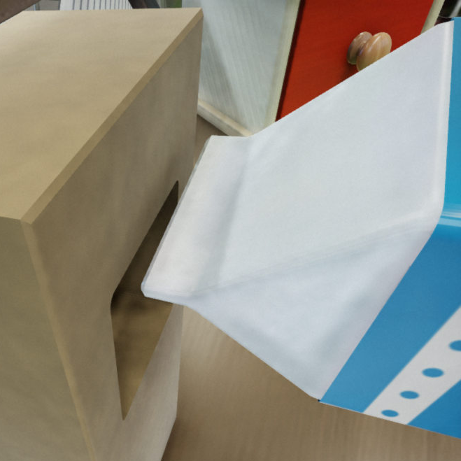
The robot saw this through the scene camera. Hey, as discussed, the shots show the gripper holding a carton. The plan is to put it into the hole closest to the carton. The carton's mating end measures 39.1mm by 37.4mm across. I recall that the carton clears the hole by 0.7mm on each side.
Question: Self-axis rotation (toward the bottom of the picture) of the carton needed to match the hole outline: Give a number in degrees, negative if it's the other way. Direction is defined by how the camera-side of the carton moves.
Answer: -8
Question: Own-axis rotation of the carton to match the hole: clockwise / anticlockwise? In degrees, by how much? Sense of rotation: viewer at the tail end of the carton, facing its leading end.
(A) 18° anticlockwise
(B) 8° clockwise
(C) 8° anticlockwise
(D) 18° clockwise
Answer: B
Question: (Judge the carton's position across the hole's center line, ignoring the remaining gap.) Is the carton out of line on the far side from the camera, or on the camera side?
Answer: On the camera side, 16.4 mm.
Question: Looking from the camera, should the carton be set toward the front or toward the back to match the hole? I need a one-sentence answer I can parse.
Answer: It should be set toward the back.
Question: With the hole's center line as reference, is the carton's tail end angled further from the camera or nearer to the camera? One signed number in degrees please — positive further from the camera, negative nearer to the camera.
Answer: 0
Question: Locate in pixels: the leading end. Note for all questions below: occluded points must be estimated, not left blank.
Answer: (176, 207)
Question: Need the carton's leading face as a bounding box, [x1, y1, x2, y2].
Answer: [139, 132, 205, 297]
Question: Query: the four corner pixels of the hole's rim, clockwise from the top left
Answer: (179, 174), (173, 305), (123, 423), (107, 304)
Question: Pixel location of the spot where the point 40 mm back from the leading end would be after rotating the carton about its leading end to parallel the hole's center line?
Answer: (452, 244)
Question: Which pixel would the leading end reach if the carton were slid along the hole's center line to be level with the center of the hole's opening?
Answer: (147, 203)
